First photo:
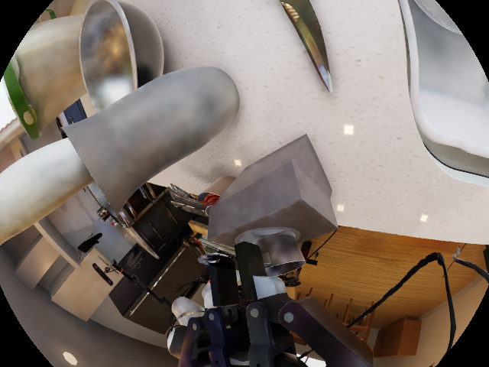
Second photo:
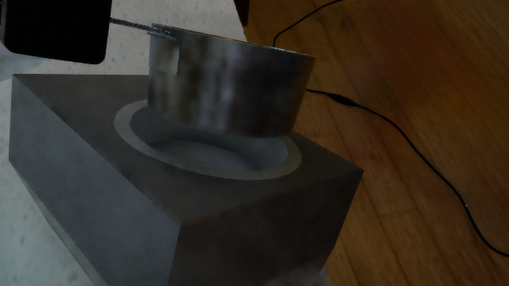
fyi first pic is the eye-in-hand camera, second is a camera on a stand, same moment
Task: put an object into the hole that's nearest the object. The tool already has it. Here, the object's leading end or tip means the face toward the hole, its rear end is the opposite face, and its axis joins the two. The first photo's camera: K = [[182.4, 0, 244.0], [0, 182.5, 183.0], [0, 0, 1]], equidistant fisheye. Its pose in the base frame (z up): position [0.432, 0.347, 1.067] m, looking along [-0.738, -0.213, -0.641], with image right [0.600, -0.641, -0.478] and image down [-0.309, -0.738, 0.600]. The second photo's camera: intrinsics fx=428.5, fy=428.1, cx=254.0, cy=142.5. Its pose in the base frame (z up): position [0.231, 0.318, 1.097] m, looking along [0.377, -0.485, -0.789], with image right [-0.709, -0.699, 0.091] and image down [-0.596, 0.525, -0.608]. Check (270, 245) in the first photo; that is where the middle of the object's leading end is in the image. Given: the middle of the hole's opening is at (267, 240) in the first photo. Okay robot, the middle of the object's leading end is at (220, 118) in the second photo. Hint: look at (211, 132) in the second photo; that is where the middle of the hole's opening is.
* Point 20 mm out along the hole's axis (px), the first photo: (269, 259)
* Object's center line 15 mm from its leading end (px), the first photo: (274, 259)
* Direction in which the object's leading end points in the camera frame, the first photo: [-0.17, -0.75, 0.64]
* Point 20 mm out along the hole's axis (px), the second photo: (223, 78)
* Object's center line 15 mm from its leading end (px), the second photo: (228, 76)
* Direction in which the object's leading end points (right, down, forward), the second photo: [-0.20, 0.95, 0.23]
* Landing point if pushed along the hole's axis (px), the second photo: (217, 131)
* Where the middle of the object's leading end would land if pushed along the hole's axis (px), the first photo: (270, 240)
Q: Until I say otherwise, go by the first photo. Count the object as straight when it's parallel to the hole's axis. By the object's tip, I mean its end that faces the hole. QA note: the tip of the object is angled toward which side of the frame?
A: Left
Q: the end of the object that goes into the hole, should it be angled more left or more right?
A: right
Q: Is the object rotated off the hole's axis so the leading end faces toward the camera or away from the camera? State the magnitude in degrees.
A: Away, 1 degree
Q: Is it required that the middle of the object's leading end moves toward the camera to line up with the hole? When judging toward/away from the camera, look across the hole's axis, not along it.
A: Yes
